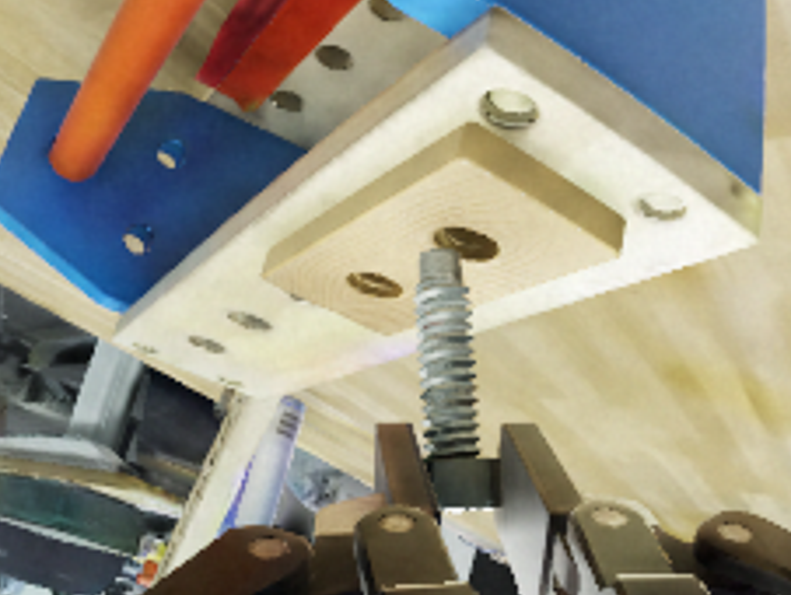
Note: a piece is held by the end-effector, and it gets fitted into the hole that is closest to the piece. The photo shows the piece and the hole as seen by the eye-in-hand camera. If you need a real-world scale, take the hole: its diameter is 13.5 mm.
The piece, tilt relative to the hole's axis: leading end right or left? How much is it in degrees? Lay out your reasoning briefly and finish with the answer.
Leading end at [438, 253]
50 mm back along its center line: [455, 505]
If it were straight, that would be at [376, 493]
The difference has a component of 80.6 px right
At about 5.34 px/mm, that's 80.6 / 5.34 = 15.1 mm
Its tail end leans asin(15.1 / 50) = 18° that way, so its leading end points left
Answer: 18° left
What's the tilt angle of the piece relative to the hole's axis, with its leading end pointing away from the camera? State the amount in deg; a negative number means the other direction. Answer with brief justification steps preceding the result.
If it were straight, the piece would be seen about 64° from end-on
It's seen about 72° from end-on
Its tail end leans 72 - 64 = 8° farther from the camera, so its leading end points closer to the camera
Answer: -8
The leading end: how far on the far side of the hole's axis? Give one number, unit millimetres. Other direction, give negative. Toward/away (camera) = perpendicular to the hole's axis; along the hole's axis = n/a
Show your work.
Leading end at [438, 253], hole at [466, 245]
Gap along the axis ≈ 3.8 mm
Pushed straight in, it lands at [442, 237]
Its miss has a component of 2.0 px closer to the camera
Scale that way ≈ 2.26 px/mm
Offset = 2.0 / 2.26 = 0.9 mm
Answer: -0.9
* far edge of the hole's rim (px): [462, 259]
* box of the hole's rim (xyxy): [433, 227, 499, 261]
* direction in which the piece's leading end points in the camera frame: [-0.04, -0.99, 0.10]
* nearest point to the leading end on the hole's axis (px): [462, 261]
